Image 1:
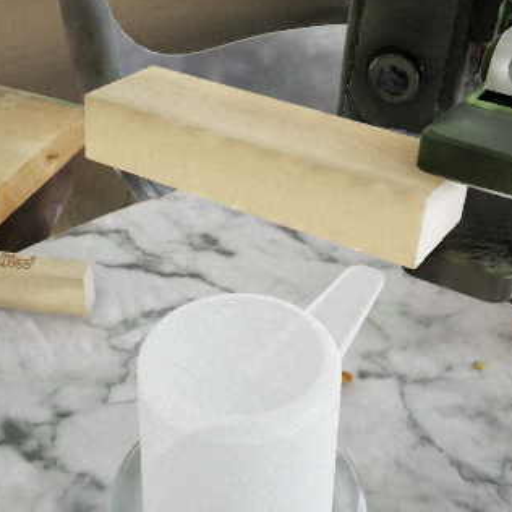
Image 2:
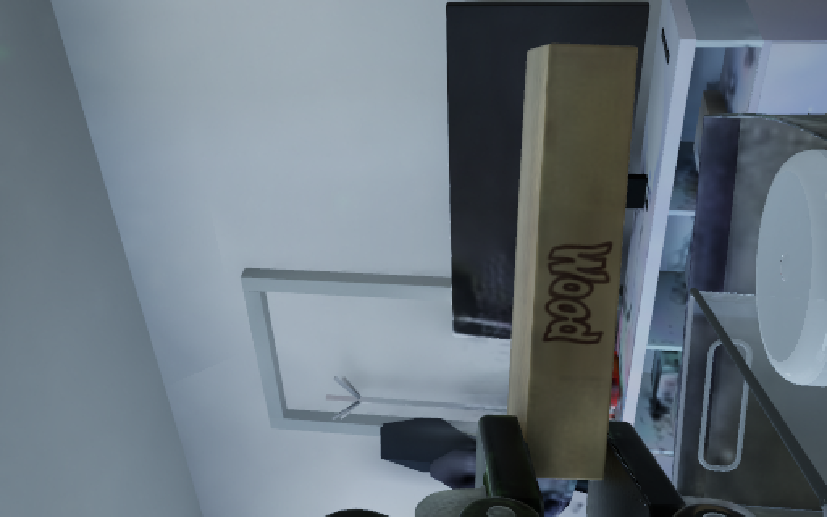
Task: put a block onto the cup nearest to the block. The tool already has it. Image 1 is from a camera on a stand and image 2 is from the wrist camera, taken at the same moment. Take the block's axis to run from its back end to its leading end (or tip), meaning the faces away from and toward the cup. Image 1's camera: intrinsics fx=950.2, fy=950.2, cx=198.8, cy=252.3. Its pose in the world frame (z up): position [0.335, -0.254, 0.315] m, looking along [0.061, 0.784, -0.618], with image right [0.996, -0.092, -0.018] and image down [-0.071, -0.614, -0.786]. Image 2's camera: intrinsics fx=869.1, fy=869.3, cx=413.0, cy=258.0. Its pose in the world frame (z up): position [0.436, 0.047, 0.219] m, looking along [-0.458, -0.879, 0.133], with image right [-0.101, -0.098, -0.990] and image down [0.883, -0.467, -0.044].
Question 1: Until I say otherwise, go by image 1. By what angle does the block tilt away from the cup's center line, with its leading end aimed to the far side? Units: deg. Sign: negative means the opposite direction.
-8
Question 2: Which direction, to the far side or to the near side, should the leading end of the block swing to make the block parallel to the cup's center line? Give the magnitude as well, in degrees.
8° to the far side
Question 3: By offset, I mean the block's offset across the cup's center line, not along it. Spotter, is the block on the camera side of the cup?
No
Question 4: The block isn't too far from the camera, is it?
Yes, it is.
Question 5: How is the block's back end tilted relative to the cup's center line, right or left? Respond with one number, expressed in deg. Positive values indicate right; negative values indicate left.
4
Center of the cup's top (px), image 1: (238, 352)
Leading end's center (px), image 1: (265, 188)
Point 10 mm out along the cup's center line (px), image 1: (239, 317)
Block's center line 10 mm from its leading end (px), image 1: (269, 142)
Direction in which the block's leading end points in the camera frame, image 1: [-0.06, 0.86, 0.50]
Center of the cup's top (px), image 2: (781, 265)
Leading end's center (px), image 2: (604, 260)
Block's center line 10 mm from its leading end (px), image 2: (549, 258)
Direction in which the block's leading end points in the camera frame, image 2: [1.00, 0.03, 0.03]
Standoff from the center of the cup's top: 34 mm
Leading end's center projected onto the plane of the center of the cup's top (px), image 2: (803, 268)
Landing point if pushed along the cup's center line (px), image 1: (261, 314)
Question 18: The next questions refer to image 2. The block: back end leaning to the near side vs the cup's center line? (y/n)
Yes
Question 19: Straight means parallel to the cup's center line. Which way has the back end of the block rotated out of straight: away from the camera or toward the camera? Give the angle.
Toward the camera, 9°
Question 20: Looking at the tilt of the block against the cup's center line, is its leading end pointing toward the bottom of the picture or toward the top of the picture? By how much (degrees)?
1° up
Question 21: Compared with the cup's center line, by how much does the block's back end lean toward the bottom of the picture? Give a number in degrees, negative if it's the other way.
1
